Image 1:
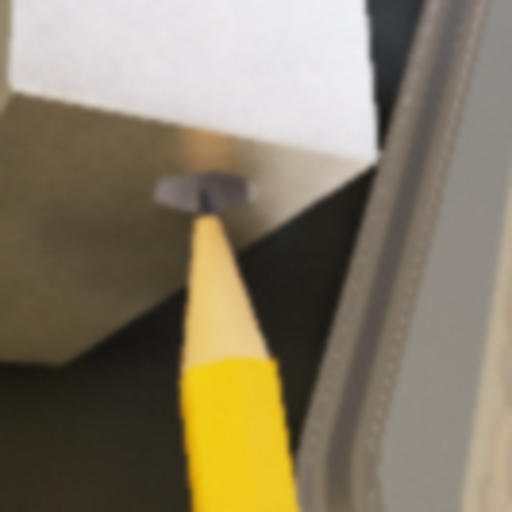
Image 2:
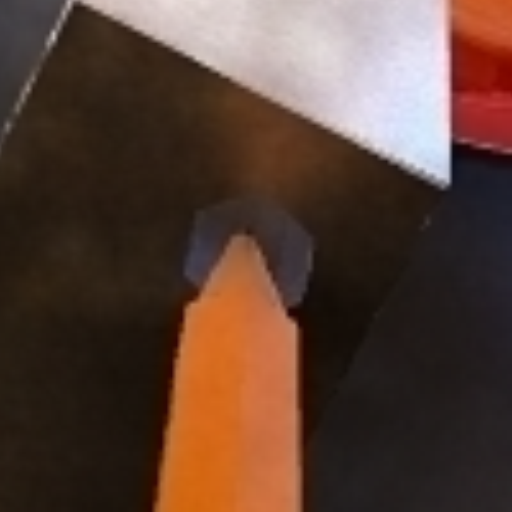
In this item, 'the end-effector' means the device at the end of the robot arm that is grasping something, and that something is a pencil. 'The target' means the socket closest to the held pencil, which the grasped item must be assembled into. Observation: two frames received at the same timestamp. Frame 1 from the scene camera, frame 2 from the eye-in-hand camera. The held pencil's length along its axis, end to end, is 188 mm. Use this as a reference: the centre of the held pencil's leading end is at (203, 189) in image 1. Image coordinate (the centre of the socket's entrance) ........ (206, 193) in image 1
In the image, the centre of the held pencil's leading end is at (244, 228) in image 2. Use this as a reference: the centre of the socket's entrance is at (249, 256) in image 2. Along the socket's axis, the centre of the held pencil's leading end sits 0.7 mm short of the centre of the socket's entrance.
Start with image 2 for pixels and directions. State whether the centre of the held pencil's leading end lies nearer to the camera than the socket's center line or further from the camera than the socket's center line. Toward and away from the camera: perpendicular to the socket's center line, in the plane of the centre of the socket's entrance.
Nearer
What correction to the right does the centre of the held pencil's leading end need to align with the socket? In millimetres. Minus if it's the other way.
1
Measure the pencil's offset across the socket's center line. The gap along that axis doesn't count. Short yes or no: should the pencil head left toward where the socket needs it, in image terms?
No
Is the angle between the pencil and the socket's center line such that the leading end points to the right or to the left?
Left
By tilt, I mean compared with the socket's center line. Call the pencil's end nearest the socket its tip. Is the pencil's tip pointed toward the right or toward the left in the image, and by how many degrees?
Toward the left, 5°
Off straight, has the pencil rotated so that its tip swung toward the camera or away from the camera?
Away from the camera
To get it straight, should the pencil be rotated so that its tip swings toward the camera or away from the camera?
Toward the camera
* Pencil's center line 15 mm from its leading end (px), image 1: (225, 359)
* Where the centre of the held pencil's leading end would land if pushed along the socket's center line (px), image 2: (245, 223)
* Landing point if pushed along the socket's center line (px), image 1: (203, 182)
